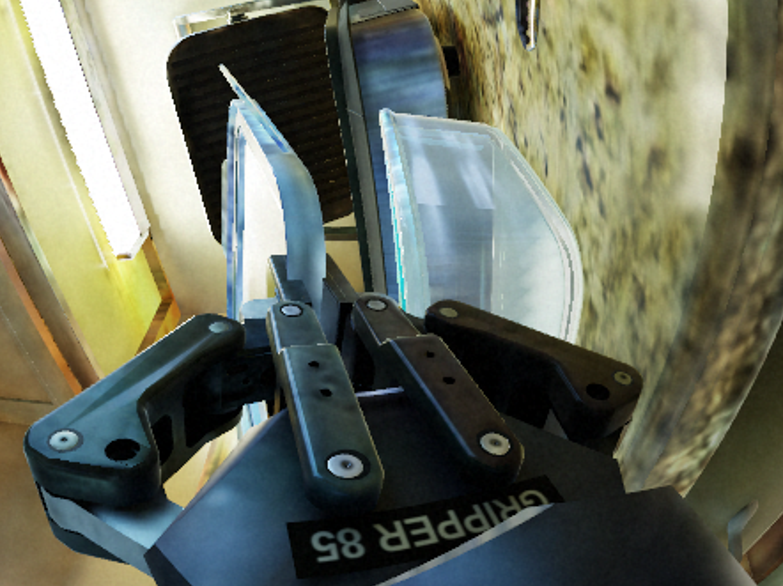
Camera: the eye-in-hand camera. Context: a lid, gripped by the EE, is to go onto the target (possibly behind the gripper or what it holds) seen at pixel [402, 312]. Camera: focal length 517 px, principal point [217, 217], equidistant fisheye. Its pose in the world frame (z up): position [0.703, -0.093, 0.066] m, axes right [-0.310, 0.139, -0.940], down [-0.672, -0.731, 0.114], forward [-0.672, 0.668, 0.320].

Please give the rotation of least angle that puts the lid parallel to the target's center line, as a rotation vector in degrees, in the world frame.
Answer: [-13, -20, 0]
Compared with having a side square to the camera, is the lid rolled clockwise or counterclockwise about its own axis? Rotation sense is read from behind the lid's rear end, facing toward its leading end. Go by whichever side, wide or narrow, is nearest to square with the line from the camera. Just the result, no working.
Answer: Clockwise
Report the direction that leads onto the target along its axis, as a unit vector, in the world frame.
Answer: [0.00, 0.00, -1.00]
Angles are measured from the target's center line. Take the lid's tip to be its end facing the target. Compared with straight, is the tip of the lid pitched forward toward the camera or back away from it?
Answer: The tip is pitched back away from the camera.
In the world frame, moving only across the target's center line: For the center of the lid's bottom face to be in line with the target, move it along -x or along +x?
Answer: -x
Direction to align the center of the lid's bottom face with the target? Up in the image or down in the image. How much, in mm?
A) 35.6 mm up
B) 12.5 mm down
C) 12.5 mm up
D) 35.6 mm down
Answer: B
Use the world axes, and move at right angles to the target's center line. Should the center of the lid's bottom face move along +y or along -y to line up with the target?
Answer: -y
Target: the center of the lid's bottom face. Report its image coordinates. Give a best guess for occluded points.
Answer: [268, 297]
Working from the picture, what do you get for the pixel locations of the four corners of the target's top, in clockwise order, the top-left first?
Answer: [375, 95], [402, 262], [401, 330], [407, 548]
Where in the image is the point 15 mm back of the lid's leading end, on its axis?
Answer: [237, 298]
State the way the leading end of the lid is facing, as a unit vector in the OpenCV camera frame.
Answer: [1.00, -0.03, 0.07]
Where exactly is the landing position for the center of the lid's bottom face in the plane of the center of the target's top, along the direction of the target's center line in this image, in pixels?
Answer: [400, 285]
